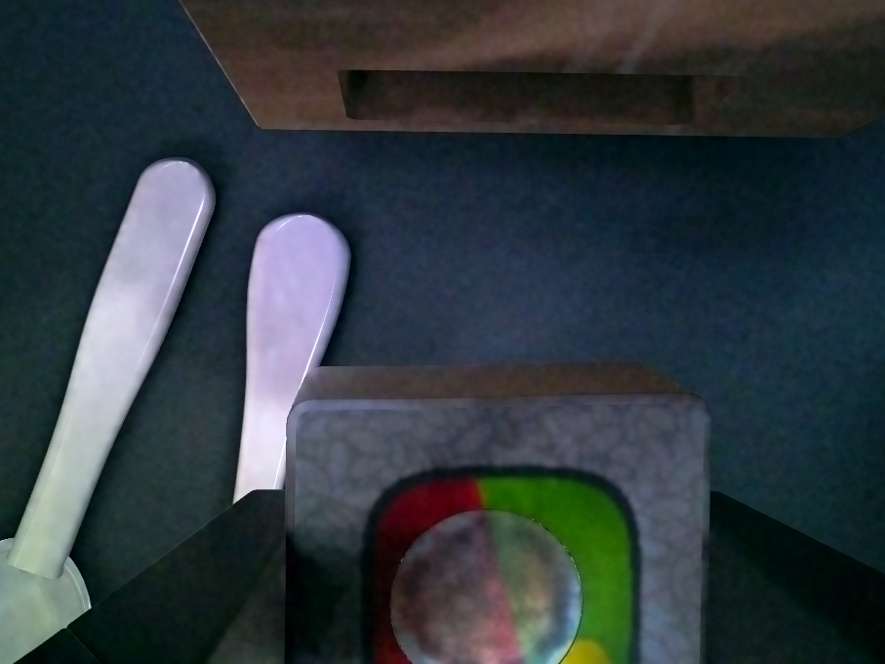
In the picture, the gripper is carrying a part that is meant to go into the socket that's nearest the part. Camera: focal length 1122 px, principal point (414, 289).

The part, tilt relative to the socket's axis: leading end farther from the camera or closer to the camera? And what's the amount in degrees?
Closer, 7.1 deg
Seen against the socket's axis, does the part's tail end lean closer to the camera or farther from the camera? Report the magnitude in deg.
Farther, 7.1 deg
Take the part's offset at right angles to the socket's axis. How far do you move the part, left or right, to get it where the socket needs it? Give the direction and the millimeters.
3.9 mm right
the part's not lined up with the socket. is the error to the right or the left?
to the left
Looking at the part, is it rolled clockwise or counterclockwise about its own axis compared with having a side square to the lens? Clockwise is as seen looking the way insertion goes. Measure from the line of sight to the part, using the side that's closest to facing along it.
Clockwise
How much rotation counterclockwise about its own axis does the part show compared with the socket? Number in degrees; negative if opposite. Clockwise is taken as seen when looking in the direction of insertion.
-1.0
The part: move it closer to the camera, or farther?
Farther
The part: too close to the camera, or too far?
Too close
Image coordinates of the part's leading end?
(489, 375)
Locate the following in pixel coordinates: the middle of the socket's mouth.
(530, 100)
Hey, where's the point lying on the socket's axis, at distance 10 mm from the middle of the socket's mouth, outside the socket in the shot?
(529, 196)
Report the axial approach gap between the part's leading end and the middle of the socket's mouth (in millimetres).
28.3 mm
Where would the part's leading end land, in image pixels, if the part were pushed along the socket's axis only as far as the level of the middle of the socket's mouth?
(491, 82)
